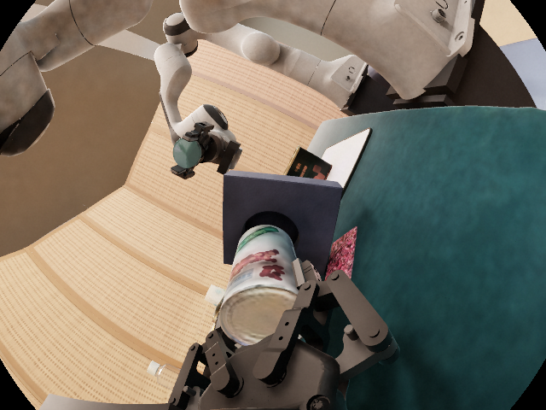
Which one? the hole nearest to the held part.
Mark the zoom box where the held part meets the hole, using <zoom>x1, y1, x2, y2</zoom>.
<zoom>180, 160, 400, 380</zoom>
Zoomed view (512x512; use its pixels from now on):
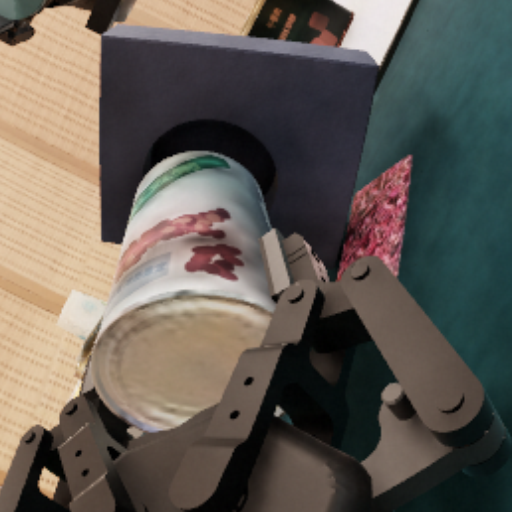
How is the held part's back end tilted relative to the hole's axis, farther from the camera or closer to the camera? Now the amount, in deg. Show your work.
If it were straight, the held part would be seen about 32° from end-on
It's seen about 26° from end-on
Its back end leans 32 - 26 = 6° closer to the camera, so its leading end points farther from the camera
Final answer: Closer, 6 degrees
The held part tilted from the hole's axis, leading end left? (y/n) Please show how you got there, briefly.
Leading end at (199, 212)
50 mm back along its center line: (199, 266)
If it were straight, that would be at (185, 274)
The difference has a component of 11.8 px right
At about 2.45 px/mm, that's 11.8 / 2.45 = 4.8 mm
Its back end leans asin(4.8 / 50) = 6° that way, so its leading end points left
Final answer: Yes
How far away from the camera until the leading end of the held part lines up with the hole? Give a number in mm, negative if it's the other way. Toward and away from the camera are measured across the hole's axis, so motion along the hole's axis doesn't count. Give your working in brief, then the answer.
Leading end at (199, 212), hole at (209, 183)
Gap along the axis ≈ 12.9 mm
Pushed straight in, it lands at (201, 199)
Its miss has a component of 17.3 px farther from the camera
Scale that way ≈ 1.68 px/mm
Offset = 17.3 / 1.68 = 10.3 mm
Final answer: -10.3
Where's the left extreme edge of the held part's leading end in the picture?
(134, 200)
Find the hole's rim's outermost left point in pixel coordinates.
(142, 168)
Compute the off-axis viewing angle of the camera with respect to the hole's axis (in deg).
29 degrees
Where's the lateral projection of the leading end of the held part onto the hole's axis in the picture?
(206, 195)
